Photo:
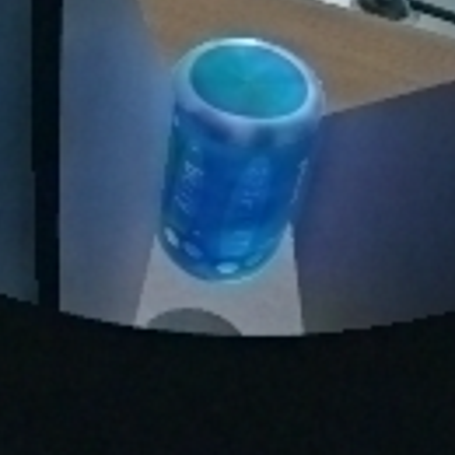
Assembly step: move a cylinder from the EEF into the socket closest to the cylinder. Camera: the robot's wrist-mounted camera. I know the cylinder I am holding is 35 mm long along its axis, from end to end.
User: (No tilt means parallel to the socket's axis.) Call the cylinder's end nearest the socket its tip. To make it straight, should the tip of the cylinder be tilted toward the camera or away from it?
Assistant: The tip should be tilted 7° toward the camera.
